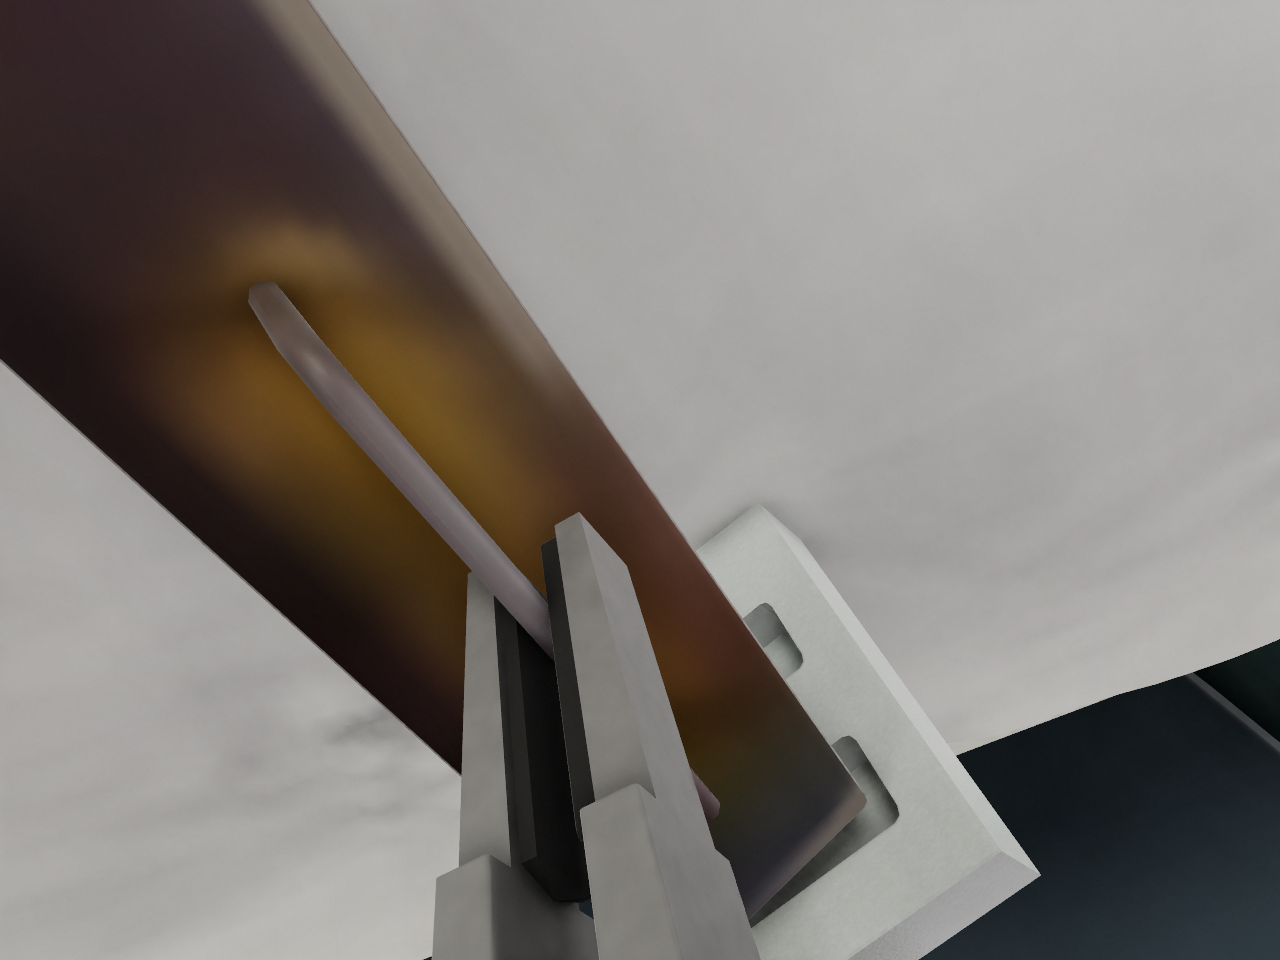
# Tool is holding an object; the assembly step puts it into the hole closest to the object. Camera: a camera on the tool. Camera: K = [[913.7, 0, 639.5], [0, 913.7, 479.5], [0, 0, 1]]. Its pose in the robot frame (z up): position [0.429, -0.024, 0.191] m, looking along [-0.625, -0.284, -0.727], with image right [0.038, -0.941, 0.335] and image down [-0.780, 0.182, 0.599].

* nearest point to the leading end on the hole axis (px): [754, 836]
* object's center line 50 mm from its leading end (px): [656, 746]
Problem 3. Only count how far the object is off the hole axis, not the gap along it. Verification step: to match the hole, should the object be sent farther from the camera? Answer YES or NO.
YES
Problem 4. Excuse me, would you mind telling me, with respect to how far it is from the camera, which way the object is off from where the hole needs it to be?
Too near the camera
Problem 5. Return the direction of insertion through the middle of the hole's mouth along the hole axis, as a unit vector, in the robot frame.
[-0.75, -0.66, 0.00]
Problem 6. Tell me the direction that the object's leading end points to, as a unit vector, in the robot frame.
[-0.85, -0.48, 0.21]
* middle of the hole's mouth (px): [777, 845]
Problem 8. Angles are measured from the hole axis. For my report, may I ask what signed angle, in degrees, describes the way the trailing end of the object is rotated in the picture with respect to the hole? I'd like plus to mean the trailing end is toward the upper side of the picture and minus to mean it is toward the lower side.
+17°
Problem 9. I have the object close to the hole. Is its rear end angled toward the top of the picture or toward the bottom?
Top
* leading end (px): [758, 862]
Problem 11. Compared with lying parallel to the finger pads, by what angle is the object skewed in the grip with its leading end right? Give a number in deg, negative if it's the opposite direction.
-1
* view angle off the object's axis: 37°
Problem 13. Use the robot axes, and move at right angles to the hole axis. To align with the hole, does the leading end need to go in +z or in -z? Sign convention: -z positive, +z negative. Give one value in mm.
6.0
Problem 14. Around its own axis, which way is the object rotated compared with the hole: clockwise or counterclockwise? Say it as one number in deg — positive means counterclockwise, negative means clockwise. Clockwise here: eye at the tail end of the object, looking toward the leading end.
16
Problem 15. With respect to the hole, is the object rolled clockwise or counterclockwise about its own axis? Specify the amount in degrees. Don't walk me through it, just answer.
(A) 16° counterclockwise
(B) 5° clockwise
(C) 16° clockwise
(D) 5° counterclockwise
A
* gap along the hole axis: 11.3 mm
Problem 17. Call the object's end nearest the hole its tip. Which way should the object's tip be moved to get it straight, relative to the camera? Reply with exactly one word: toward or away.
away
